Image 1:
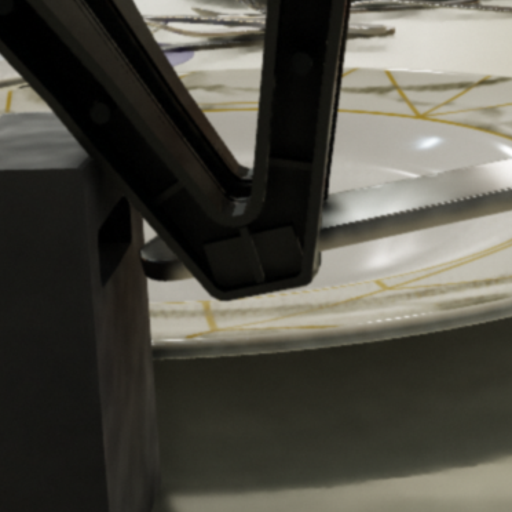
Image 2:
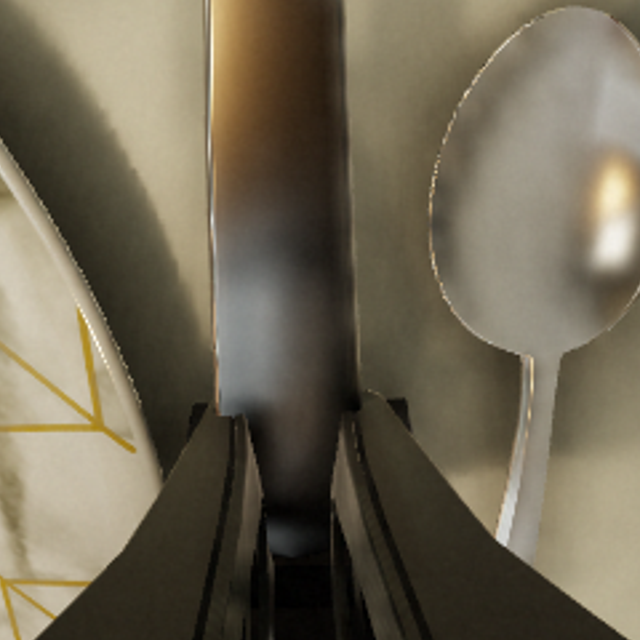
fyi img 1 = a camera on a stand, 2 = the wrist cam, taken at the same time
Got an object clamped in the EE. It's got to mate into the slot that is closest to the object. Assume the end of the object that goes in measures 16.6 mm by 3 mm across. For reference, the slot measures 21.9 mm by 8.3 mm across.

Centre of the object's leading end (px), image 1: (142, 259)
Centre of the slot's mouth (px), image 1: (115, 236)
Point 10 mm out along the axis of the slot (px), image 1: (188, 236)
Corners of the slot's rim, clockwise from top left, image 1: (128, 187), (132, 242), (101, 292), (96, 230)
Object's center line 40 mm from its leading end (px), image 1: (433, 198)
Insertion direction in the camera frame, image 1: [-0.98, 0.03, 0.20]
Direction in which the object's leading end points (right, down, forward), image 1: [-0.94, 0.23, 0.24]
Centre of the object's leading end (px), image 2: (295, 549)
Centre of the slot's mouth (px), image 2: (311, 586)
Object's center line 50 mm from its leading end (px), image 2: (277, 211)
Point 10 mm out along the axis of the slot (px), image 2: (308, 527)
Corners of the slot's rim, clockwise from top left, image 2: (226, 565), (396, 561), (401, 604), (221, 608)
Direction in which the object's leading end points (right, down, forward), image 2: [0.03, 0.91, 0.42]
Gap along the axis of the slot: 3.1 mm
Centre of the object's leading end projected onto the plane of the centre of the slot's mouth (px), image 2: (296, 566)
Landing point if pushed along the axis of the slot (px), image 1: (120, 259)

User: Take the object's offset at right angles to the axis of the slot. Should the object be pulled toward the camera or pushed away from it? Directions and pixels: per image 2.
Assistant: pulled

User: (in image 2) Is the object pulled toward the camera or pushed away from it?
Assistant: pushed

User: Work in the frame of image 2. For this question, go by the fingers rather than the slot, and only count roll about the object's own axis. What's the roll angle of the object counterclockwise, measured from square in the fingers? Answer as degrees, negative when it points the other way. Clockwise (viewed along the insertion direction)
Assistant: -1

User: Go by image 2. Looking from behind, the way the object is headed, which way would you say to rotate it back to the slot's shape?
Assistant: Clockwise.

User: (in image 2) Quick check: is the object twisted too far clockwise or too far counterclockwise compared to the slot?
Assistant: counterclockwise

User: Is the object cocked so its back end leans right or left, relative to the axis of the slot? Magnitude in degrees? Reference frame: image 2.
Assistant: 0°

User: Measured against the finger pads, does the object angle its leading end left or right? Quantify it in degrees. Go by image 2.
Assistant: 0°

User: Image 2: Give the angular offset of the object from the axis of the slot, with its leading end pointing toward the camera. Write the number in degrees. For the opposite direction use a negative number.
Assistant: -11

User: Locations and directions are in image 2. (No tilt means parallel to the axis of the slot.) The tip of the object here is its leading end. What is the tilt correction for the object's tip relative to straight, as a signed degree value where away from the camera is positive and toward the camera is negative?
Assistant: -11°

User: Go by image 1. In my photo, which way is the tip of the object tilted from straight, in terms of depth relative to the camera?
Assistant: Away from the camera
